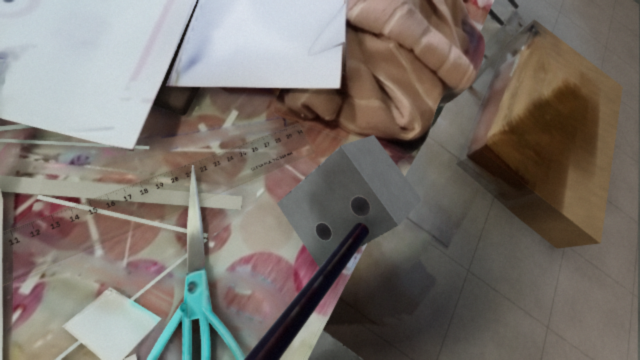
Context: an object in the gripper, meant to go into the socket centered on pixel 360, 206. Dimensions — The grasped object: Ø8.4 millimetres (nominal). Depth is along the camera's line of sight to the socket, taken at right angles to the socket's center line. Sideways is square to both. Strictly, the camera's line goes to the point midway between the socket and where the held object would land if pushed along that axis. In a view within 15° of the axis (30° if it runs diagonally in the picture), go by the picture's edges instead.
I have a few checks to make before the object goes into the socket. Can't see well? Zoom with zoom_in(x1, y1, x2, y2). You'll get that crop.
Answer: zoom_in(300, 170, 400, 270)
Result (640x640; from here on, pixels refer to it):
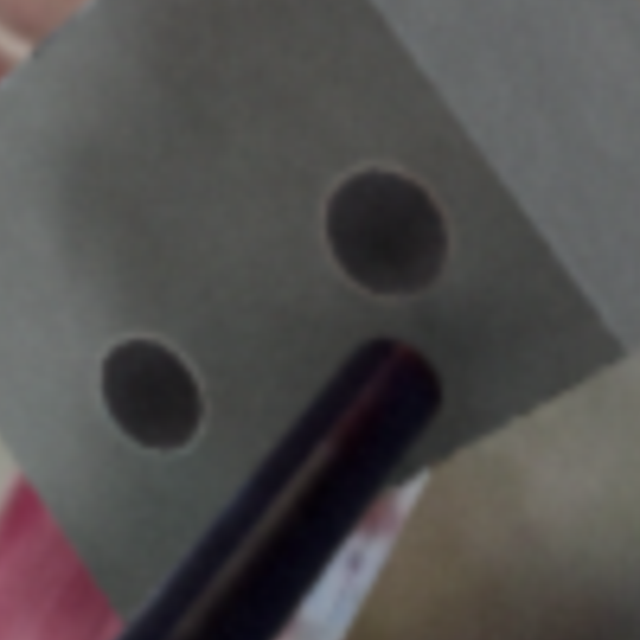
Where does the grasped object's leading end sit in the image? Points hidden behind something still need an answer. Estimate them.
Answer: (394, 382)
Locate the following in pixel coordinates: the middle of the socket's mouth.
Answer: (385, 233)
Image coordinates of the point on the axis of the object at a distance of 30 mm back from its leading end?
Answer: (230, 596)
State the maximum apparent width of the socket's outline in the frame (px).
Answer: 138 px
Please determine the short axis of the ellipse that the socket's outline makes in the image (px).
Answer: 113 px
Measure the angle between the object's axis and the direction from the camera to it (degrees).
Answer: 37°
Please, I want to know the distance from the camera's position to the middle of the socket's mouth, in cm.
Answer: 15.9 cm
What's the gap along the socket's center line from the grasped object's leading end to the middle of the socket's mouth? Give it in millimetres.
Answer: 5 mm
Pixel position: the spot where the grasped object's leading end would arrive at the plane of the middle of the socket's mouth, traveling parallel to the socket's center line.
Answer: (420, 359)
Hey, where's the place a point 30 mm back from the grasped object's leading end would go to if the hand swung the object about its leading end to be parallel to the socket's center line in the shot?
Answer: (202, 550)
